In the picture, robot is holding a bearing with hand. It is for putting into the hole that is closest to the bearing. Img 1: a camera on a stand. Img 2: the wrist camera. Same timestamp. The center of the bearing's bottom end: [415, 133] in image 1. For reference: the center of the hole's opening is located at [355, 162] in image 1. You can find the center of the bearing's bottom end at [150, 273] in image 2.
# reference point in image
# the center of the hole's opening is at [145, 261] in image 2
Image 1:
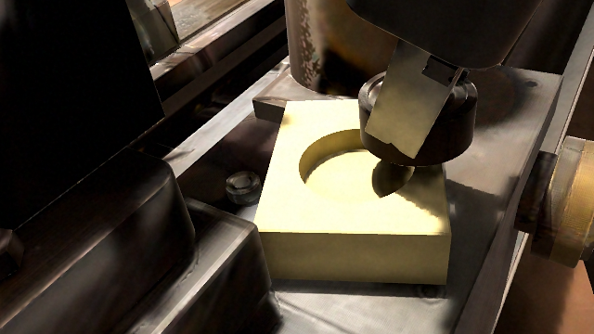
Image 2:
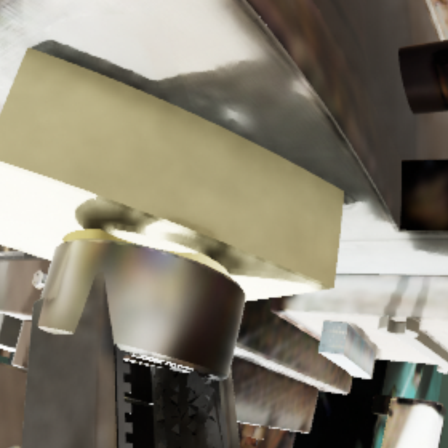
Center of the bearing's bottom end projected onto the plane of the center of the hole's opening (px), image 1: [414, 151]
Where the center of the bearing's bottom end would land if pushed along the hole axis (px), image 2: [158, 236]
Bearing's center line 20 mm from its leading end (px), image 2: [130, 349]
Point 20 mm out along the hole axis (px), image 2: [130, 322]
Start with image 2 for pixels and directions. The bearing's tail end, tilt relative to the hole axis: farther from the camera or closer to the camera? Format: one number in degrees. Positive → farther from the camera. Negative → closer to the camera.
1
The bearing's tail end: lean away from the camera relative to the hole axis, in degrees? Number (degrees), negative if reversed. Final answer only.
1
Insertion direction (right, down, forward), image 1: [0.12, 0.77, 0.63]
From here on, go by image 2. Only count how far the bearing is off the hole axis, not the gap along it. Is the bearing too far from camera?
No
